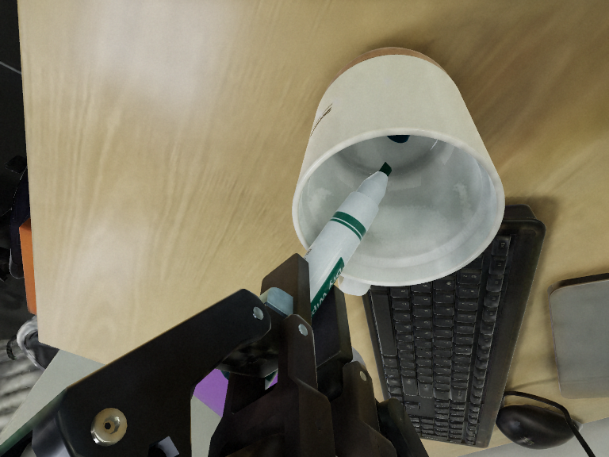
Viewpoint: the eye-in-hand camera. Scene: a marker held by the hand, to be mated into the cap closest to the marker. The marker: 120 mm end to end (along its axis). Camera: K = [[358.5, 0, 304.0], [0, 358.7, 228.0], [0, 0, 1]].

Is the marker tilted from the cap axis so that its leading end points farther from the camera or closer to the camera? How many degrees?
2 degrees closer

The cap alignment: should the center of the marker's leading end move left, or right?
Left

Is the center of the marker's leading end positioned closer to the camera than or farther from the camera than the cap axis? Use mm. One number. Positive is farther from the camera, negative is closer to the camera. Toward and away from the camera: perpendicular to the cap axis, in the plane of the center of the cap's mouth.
-5

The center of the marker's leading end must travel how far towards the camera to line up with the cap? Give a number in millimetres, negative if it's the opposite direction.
-5

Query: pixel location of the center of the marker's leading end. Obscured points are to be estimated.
x=388, y=163

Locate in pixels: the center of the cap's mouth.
x=396, y=133

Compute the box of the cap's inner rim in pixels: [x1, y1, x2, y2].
[385, 123, 407, 142]

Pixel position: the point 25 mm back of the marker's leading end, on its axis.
x=362, y=202

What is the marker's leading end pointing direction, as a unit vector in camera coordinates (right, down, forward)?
[0.56, -0.78, 0.28]

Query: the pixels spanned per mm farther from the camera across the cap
1.3

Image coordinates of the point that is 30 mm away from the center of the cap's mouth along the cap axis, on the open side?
x=368, y=175

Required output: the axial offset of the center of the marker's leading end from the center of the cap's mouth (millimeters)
22

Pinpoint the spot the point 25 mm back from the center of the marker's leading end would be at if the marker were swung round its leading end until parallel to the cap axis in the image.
x=363, y=202

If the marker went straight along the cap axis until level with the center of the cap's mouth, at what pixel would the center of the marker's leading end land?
x=407, y=133
